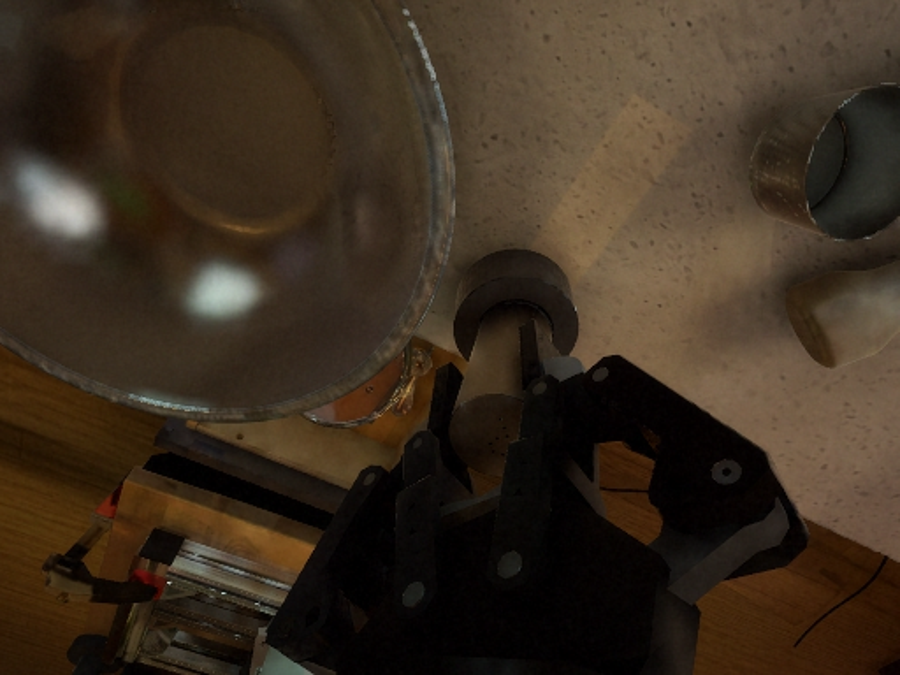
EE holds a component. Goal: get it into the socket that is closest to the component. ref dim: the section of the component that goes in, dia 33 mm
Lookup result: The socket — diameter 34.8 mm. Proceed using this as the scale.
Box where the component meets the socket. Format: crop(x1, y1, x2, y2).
crop(400, 290, 680, 570)
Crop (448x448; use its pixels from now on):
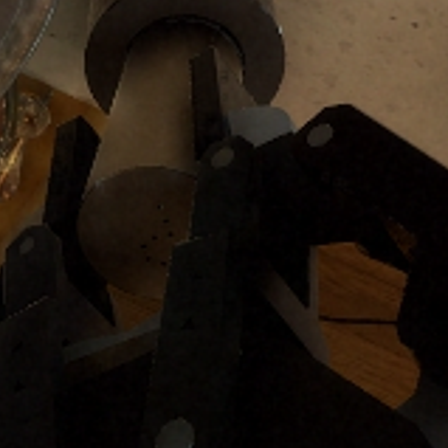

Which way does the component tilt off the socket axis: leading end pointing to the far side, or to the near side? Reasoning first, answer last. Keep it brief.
Leading end at (183, 71)
50 mm back along its center line: (169, 161)
If it were straight, that would be at (191, 189)
The difference has a component of 26.8 px to the near side
At about 3.35 px/mm, that's 26.8 / 3.35 = 8.0 mm
Its tail end leans asin(8.0 / 50) = 9° that way, so its leading end points to the far side
Answer: far side

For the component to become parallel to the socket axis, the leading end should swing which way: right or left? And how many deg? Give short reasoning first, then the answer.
Leading end at (183, 71)
50 mm back along its center line: (169, 161)
If it were straight, that would be at (191, 189)
The difference has a component of 19.2 px left
At about 4.36 px/mm, that's 19.2 / 4.36 = 4.4 mm
Its tail end leans asin(4.4 / 50) = 5° that way, so its leading end points right
Answer: left, 5 deg

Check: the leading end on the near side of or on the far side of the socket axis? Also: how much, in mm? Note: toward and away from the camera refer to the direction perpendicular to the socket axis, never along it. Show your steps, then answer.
Leading end at (183, 71), socket at (184, 67)
Gap along the axis ≈ 4.8 mm
Pushed straight in, it lands at (182, 62)
Its miss has a component of 4.7 px to the near side
Scale that way ≈ 2.96 px/mm
Offset = 4.7 / 2.96 = 1.6 mm
Answer: near side, 1.6 mm

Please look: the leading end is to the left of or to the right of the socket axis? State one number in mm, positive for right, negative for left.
-0.2
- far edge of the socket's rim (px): (187, 116)
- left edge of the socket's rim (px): (123, 71)
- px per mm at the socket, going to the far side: 2.9
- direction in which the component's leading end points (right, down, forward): [0.17, -0.41, 0.89]
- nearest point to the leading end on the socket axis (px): (184, 76)
